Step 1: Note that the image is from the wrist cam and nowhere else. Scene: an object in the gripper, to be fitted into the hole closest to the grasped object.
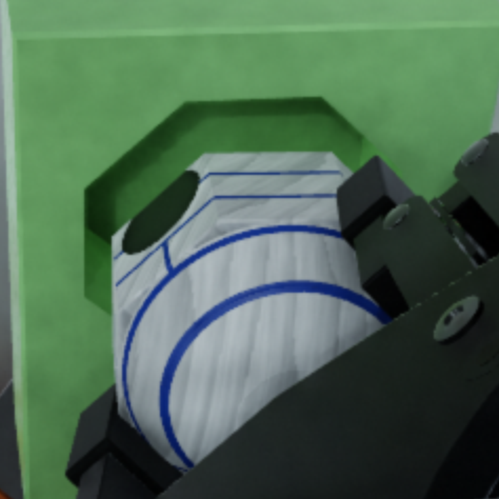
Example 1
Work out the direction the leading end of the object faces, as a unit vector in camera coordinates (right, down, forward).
[-0.19, -0.45, 0.87]

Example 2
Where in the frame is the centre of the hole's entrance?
(243, 234)

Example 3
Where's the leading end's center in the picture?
(262, 286)

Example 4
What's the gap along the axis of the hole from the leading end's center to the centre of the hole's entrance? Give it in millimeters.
9.1 mm

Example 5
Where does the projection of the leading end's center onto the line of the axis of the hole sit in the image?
(257, 276)

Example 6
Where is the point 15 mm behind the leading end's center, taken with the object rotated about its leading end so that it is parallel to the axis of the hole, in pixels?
(286, 362)

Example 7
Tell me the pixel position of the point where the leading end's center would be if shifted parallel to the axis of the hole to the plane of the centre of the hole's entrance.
(248, 244)

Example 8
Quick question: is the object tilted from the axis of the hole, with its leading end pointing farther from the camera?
yes

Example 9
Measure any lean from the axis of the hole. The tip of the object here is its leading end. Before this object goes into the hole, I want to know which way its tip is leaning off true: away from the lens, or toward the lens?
Away from the lens

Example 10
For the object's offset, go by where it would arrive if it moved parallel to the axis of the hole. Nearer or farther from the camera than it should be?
farther

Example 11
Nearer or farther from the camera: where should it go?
nearer

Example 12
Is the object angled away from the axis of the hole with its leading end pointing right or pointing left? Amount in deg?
2° right

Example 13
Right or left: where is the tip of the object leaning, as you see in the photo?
right
